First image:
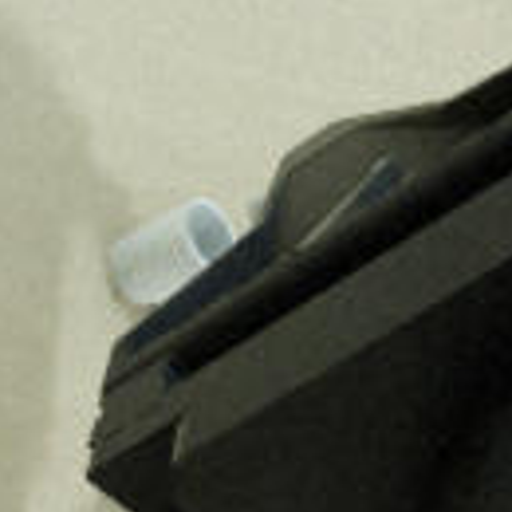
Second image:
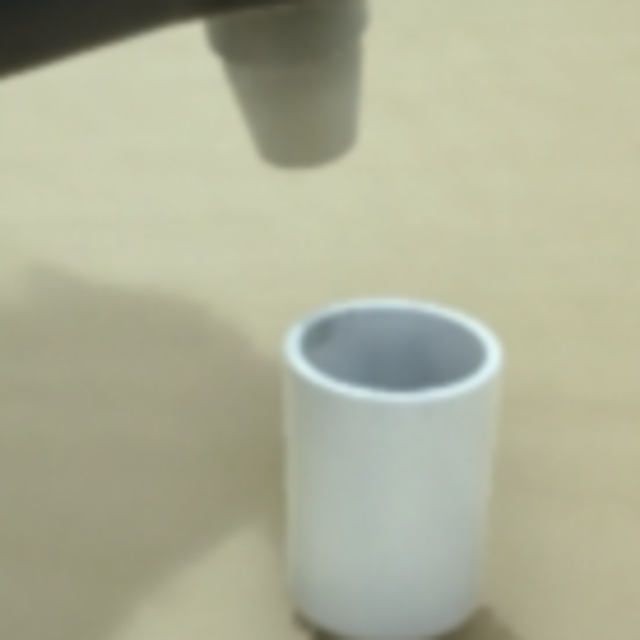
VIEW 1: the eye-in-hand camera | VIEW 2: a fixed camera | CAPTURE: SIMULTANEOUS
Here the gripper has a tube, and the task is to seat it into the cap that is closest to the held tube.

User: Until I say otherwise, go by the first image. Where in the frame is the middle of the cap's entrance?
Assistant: (211, 236)
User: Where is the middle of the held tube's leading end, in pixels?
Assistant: (260, 214)
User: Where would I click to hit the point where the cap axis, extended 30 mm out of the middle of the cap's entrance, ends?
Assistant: (344, 176)
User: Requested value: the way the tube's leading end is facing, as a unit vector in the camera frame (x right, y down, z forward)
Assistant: [-0.82, 0.20, 0.54]
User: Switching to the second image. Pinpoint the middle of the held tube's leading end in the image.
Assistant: (307, 147)
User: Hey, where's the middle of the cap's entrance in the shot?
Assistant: (393, 347)
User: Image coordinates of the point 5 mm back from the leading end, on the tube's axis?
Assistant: (297, 81)
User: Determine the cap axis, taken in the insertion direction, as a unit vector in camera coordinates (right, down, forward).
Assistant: [-0.03, 0.96, 0.28]
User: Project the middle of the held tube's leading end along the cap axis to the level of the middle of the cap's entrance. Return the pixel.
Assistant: (300, 362)
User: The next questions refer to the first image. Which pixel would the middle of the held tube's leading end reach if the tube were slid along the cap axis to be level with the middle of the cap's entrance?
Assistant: (192, 245)
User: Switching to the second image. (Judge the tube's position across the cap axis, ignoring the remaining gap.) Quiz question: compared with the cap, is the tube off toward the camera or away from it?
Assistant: Toward it
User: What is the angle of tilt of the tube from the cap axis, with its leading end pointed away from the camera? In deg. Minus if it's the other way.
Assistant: 11
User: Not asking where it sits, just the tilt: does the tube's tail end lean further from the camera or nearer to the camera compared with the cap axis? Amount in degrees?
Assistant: 11° nearer
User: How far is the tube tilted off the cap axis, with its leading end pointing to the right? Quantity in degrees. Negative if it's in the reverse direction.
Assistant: 9
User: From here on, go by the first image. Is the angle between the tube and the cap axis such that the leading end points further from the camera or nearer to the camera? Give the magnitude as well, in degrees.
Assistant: 13° further
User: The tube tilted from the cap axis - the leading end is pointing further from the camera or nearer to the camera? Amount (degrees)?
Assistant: 13° further
